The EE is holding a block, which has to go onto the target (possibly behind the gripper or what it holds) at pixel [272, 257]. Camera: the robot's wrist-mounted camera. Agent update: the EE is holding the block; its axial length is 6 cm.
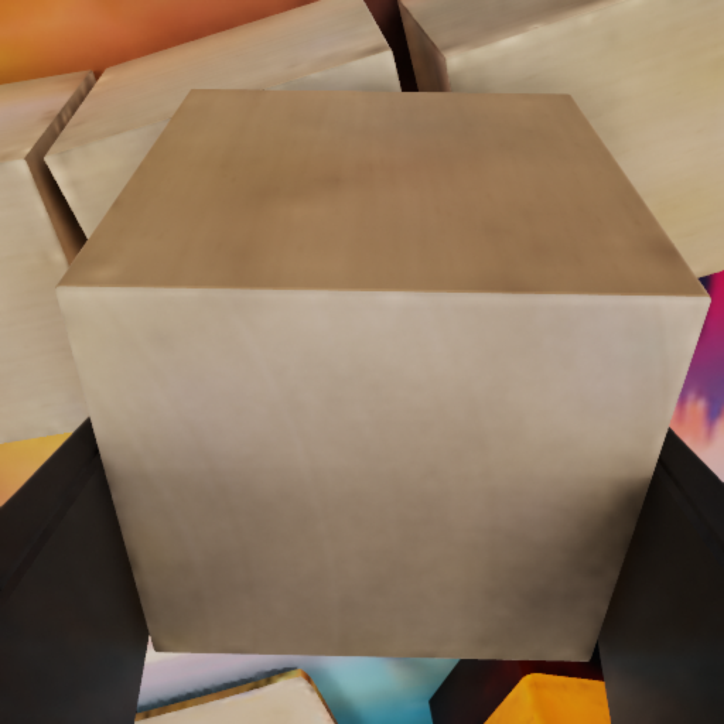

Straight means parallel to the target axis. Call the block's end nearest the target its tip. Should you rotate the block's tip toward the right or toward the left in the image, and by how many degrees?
Toward the left, 7°
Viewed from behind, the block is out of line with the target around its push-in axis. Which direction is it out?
Clockwise
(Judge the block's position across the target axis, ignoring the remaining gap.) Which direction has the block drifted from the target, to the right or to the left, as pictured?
It has drifted to the right.
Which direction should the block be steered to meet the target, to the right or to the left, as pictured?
It should be steered to the left.
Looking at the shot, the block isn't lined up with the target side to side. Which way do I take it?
Left
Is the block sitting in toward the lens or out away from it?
in
